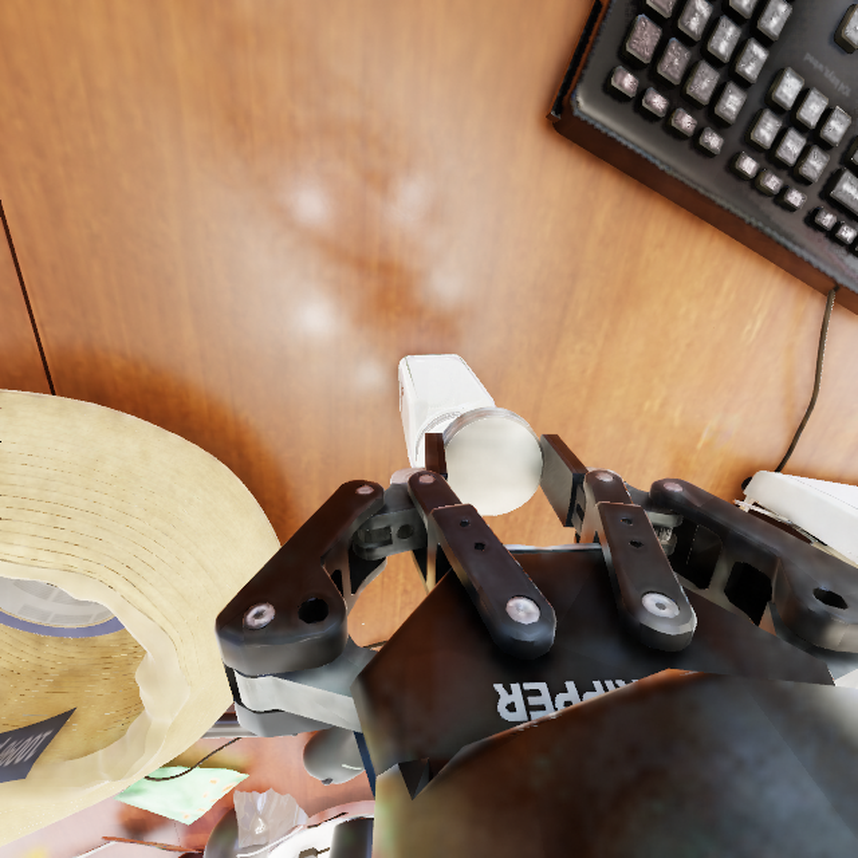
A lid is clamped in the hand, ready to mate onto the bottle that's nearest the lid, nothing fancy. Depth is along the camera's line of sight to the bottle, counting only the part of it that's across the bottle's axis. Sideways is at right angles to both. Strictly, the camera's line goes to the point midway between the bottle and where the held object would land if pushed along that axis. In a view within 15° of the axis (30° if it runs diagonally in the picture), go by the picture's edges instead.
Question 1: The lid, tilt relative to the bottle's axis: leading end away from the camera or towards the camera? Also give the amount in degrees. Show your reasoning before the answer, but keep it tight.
Leading end at (486, 457)
10 mm back along its center line: (491, 465)
If it were straight, that would be at (493, 469)
The difference has a component of 4.3 px towards the camera
At about 2.06 px/mm, that's 4.3 / 2.06 = 2.1 mm
Its tail end leans asin(2.1 / 10) = 12° that way, so its leading end points away from the camera
=> 12° away

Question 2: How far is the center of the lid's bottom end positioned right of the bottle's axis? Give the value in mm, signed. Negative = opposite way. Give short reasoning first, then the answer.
Leading end at (486, 457), bottle at (463, 461)
Gap along the axis ≈ 5.5 mm
Pushed straight on, it lands at (483, 451)
Its miss has a component of 23.0 px right
Scale that way ≈ 2.28 px/mm
Offset = 23.0 / 2.28 = 10.1 mm
=> 10.1

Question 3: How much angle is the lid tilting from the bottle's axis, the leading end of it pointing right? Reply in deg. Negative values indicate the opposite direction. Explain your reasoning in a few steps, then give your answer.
Leading end at (486, 457)
10 mm back along its center line: (491, 465)
If it were straight, that would be at (493, 469)
The difference has a component of 0.0 px right
At about 2.49 px/mm, that's 0.0 / 2.49 = 0.0 mm
Its tail end leans asin(0.0 / 10) = 0° that way
=> 0
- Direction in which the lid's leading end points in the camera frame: [-0.04, -0.25, 0.97]
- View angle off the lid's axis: 21°
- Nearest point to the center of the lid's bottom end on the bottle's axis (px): (465, 468)
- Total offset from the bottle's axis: 10.1 mm
